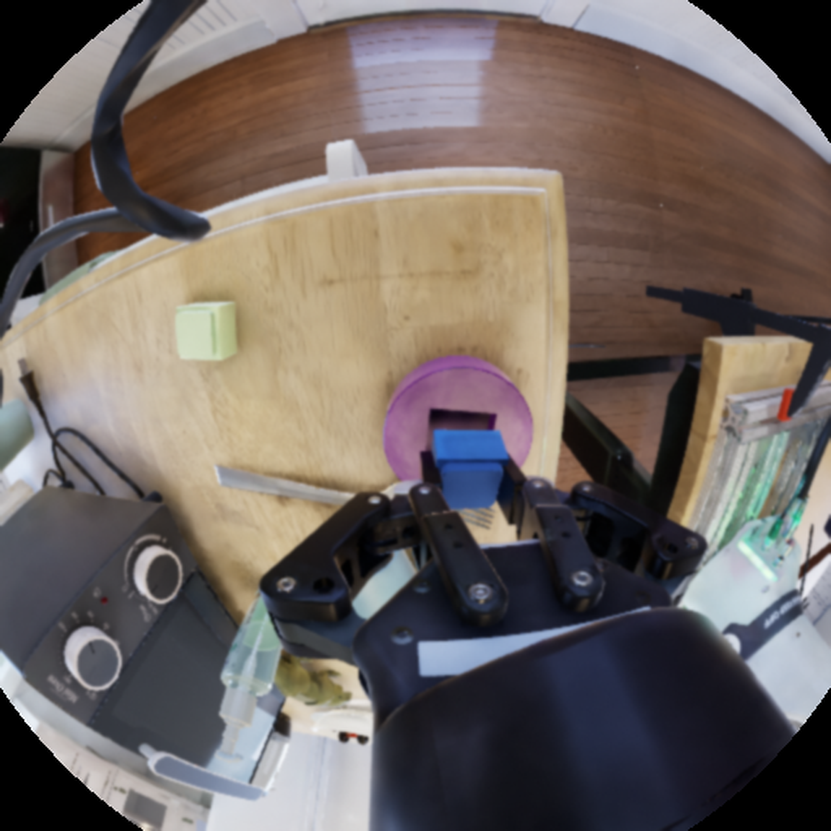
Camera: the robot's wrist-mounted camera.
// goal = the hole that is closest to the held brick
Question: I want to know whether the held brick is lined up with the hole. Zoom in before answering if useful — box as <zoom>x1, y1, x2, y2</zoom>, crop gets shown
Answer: <zoom>370, 360, 540, 530</zoom>
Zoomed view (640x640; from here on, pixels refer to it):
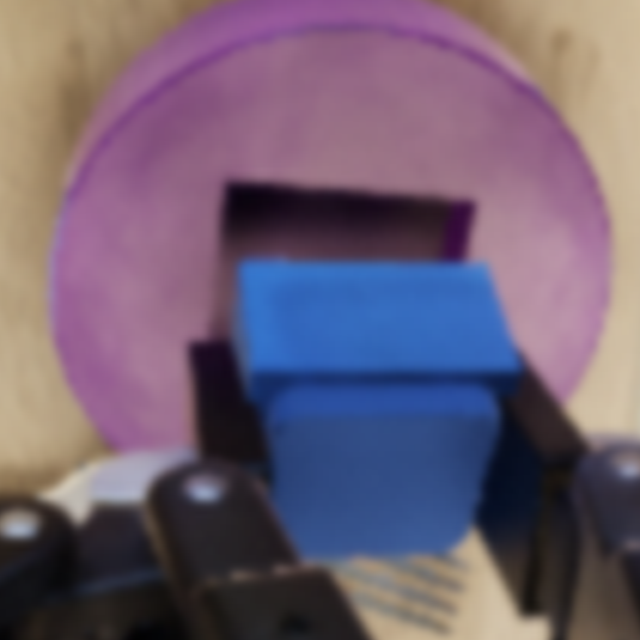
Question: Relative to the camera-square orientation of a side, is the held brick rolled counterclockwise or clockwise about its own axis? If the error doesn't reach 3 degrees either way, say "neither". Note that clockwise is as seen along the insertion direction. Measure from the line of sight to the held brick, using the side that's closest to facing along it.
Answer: Clockwise
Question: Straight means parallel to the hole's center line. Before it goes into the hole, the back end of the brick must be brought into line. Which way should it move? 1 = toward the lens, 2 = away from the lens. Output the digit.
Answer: 1
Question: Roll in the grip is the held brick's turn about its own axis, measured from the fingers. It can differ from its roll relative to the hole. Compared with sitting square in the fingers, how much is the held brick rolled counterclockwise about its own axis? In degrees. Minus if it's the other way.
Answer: -2
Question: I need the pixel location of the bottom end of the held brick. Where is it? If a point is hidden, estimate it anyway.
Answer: (348, 354)
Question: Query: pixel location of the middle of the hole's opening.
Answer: (336, 303)
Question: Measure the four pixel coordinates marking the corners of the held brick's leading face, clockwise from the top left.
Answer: (238, 259), (488, 261), (442, 434), (220, 437)
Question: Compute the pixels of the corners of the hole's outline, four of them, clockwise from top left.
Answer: (224, 180), (477, 199), (435, 414), (202, 401)
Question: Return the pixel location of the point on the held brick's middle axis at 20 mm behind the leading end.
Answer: (371, 468)
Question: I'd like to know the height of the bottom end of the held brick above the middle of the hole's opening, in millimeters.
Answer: 18.1 mm
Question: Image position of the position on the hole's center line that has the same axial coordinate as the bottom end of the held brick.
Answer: (350, 368)
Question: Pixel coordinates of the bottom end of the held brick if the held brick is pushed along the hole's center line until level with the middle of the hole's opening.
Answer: (335, 290)
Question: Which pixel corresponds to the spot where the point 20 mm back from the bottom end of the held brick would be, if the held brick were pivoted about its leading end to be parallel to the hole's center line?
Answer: (367, 439)
